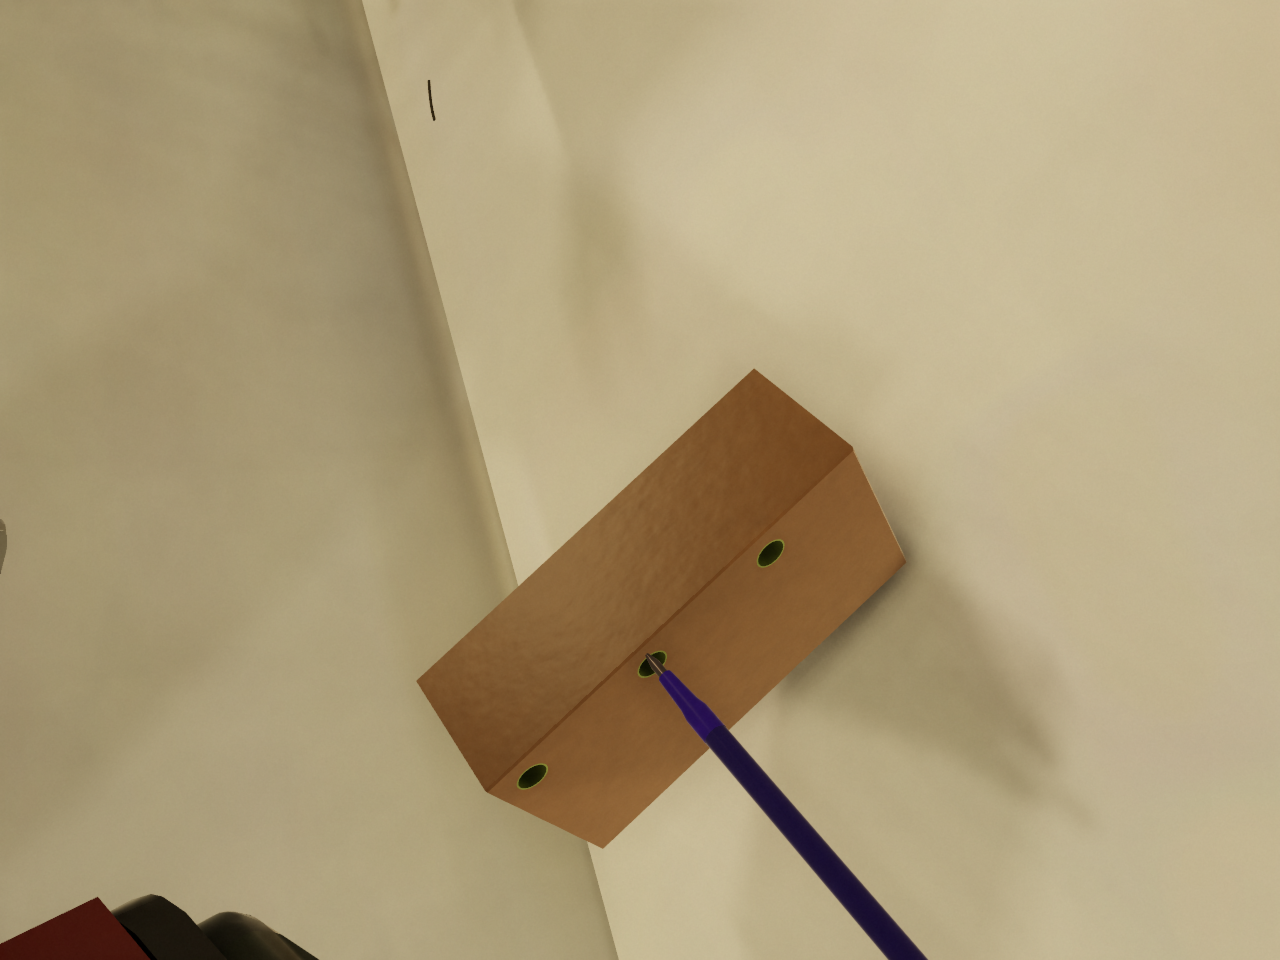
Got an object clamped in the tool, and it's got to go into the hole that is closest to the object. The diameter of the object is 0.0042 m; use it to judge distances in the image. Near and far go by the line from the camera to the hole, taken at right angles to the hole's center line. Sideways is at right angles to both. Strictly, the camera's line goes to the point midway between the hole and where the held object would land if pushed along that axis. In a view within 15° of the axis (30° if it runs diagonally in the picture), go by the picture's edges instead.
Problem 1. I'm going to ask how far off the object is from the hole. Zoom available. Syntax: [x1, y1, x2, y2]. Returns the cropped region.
[520, 500, 780, 760]
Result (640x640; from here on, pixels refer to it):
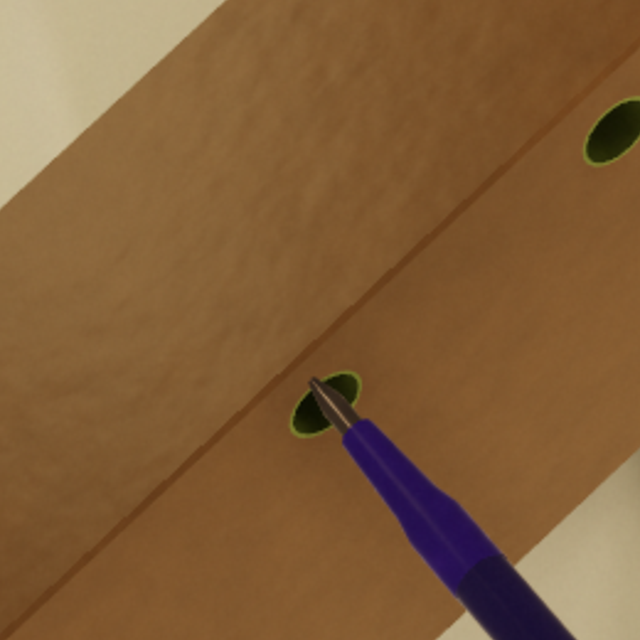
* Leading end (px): [312, 380]
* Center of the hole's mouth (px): [325, 404]
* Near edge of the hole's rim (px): [312, 388]
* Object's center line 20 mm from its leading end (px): [486, 583]
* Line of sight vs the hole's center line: 59°
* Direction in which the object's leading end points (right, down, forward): [-0.55, -0.55, 0.63]
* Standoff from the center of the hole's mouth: 3 mm
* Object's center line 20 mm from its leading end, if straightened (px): [486, 586]
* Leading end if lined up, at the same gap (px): [352, 435]
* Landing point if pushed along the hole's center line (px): [285, 349]

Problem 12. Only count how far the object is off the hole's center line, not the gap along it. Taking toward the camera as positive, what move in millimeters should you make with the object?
-9 mm

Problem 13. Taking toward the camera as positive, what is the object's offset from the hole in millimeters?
9 mm
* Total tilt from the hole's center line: 1°
